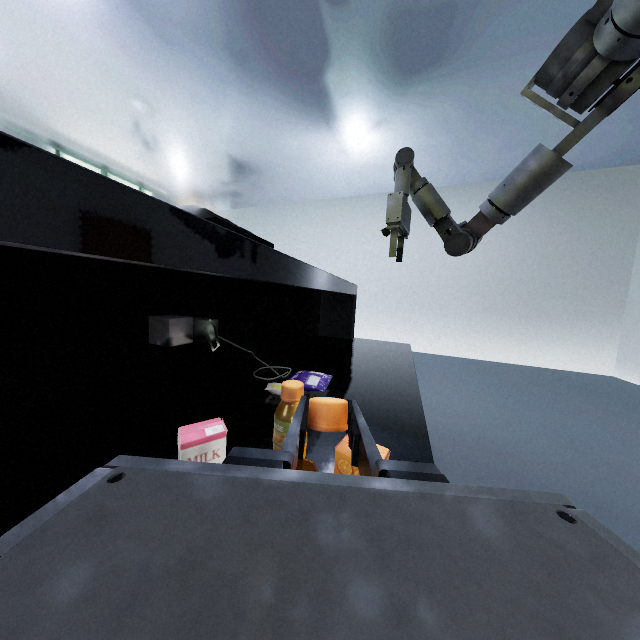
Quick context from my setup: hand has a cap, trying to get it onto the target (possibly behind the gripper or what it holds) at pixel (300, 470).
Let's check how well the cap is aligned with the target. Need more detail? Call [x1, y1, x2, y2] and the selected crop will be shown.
[250, 370, 380, 500]
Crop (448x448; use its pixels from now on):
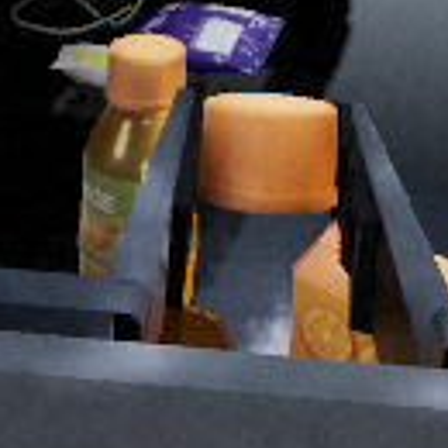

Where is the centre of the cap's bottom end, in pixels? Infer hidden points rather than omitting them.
x=266, y=194

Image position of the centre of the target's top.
x=173, y=347

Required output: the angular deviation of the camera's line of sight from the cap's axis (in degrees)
77

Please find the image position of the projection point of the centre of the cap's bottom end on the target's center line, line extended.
x=179, y=237

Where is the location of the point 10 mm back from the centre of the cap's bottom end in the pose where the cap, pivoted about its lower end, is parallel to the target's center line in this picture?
x=269, y=150

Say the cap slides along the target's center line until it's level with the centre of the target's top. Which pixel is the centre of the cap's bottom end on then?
x=260, y=293

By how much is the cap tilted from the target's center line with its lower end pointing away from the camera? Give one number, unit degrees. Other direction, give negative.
-18

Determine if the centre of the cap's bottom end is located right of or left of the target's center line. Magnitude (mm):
17.5 mm right

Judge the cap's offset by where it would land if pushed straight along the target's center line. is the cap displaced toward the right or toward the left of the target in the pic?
toward the right

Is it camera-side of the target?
No.

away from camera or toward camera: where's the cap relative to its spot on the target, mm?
away from camera, 16.7 mm
